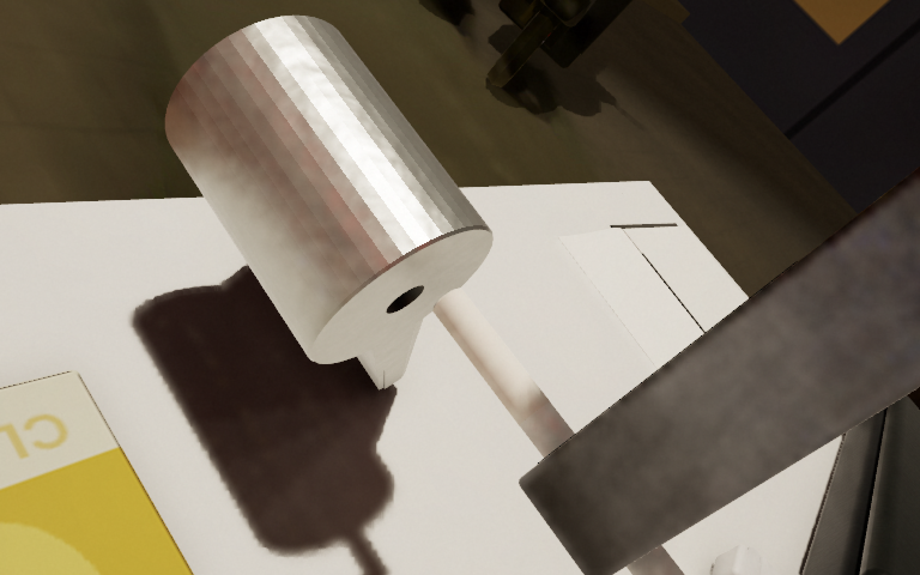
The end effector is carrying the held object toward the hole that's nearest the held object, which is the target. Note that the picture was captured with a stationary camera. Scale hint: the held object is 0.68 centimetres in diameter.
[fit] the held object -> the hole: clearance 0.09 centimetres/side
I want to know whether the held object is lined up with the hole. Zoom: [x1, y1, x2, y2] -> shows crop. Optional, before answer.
[340, 170, 630, 460]
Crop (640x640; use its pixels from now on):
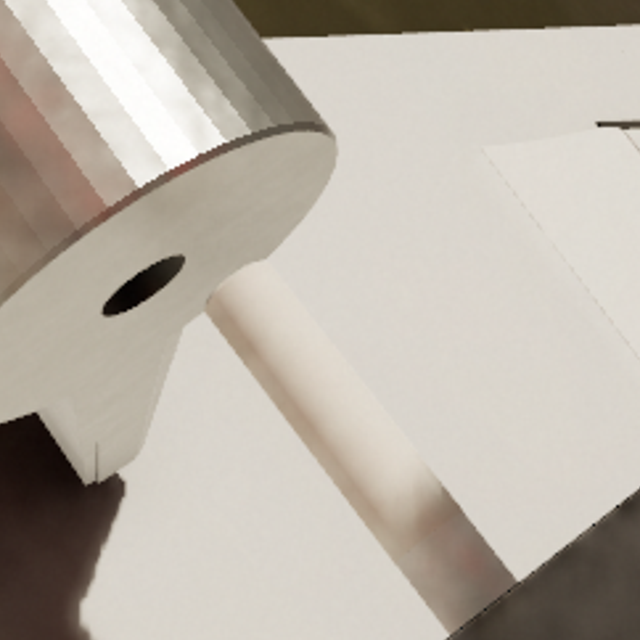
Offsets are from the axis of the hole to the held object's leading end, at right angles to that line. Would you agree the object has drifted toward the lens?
Yes
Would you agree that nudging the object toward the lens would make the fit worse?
Yes
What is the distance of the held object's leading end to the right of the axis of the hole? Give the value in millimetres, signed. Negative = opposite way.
6.3
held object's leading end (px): (234, 284)
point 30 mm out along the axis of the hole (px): (347, 573)
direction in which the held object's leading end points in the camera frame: [-0.59, -0.76, 0.27]
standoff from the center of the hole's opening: 5.7 mm
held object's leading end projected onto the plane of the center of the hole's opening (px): (196, 231)
